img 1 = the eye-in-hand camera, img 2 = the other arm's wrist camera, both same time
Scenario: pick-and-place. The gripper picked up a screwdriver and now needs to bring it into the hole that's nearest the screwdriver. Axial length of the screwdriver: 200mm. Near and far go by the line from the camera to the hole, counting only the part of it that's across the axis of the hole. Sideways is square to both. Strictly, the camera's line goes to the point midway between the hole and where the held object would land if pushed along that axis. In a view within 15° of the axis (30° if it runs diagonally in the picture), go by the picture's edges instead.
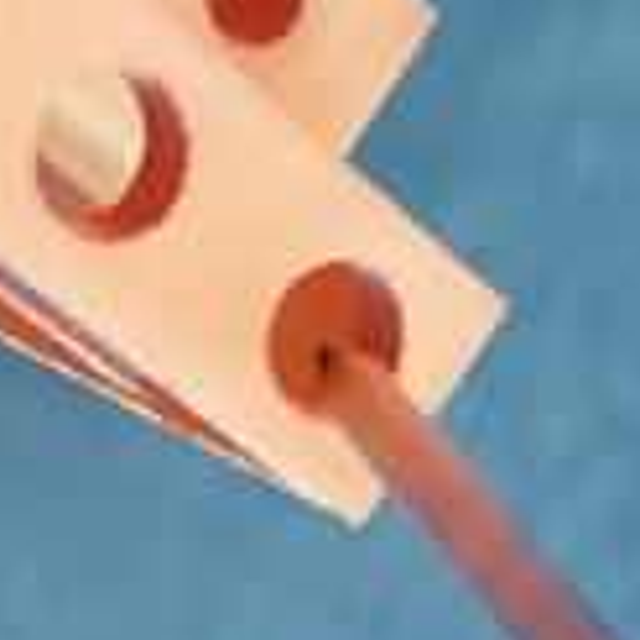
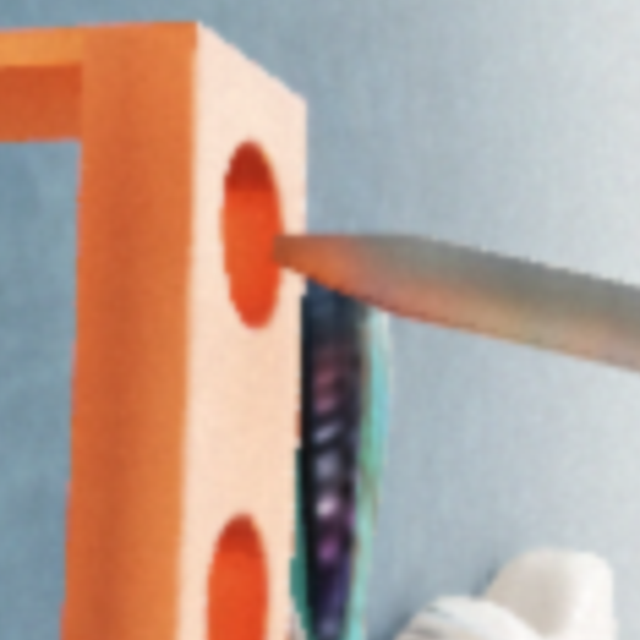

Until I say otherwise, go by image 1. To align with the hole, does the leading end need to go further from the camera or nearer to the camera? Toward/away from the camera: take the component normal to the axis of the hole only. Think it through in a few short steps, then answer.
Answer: Image 1: leading end at (327, 356), hole at (338, 340)
Image 2: leading end at (273, 247), hole at (254, 235)
Let g be the gap along the axis, d the offset away from image 1's camera, and s the offset downward in image 1
s ≈ 1.5 mm
In image 1 it looks -0.3 mm out along the axis: 0.53 g + 0.85 d = -0.3
In image 2 it looks 1.2 mm out along the axis: 0.95 g - 0.01 d + 0.32 s = 1.2
Solving: g = 0.7 mm, d = -0.8 mm
Final answer: Further
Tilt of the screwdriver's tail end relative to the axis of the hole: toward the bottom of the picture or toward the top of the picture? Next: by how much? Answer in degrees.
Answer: Down, 10 degrees
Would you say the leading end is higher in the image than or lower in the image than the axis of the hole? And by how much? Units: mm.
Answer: Lower, 1.5 mm
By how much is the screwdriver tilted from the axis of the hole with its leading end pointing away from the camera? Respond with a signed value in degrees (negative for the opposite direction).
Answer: 11
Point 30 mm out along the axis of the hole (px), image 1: (541, 428)
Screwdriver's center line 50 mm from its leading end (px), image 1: (518, 586)
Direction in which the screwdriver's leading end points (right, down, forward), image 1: [-0.31, -0.45, 0.84]
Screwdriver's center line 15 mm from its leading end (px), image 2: (494, 294)
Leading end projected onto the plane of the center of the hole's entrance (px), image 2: (262, 247)
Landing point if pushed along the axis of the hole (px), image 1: (322, 354)
